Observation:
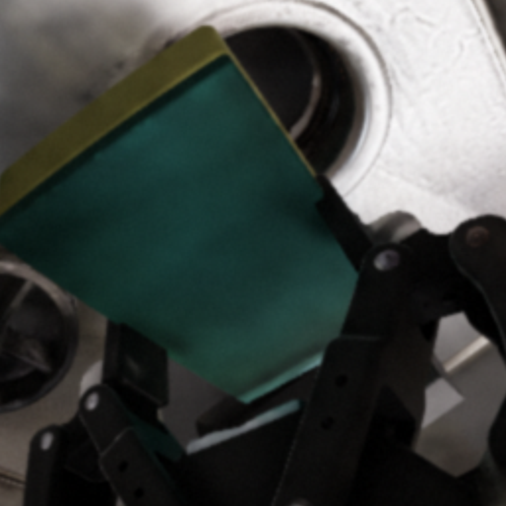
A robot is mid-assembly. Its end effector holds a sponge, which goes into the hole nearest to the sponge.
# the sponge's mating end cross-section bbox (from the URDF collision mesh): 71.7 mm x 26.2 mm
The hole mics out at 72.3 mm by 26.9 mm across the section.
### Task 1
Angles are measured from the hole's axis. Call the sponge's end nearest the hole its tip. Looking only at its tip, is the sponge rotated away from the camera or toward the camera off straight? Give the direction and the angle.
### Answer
Away from the camera, 6.6°

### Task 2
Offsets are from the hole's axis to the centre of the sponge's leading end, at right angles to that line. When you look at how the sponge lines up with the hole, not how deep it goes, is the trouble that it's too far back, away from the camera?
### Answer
No

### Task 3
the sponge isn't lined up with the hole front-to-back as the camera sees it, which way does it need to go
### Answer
back, away from the camera

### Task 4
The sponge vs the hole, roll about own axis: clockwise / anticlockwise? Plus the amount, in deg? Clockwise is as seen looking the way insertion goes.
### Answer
3.7 deg clockwise

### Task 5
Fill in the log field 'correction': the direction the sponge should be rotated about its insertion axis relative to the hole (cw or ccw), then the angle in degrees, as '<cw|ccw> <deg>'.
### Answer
ccw 3.7
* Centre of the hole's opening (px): [264, 401]
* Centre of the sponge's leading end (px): [312, 337]
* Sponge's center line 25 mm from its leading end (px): [284, 310]
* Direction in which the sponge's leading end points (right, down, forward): [0.45, 0.52, 0.73]
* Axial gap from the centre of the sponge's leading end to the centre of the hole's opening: 6.4 mm
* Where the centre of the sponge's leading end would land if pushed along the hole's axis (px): [321, 343]
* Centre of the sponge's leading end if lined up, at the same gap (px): [255, 396]
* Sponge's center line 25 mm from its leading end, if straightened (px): [277, 311]
